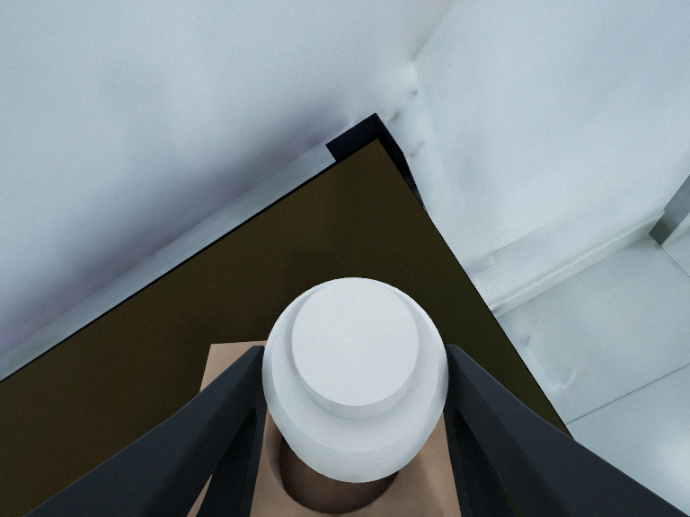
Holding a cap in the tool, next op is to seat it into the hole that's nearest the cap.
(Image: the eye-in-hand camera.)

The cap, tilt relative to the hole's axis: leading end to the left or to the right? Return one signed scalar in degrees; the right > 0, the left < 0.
-1
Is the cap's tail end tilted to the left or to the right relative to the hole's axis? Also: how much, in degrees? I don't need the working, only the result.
right, 1 degree
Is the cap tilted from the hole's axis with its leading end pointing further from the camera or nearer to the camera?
further
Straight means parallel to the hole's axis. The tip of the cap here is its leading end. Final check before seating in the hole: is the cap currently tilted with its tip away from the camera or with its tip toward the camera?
It is tilted with its tip 10° away from the camera.
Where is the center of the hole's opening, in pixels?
(336,427)
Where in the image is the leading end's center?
(354,384)
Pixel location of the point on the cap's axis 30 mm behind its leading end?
(353,342)
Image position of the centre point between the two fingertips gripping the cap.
(353,362)
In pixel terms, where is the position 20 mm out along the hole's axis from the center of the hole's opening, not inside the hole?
(329,401)
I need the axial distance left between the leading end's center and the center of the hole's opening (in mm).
30.4 mm
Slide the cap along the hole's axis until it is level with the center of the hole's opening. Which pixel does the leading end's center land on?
(360,426)
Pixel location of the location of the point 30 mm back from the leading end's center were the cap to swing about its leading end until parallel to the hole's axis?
(345,321)
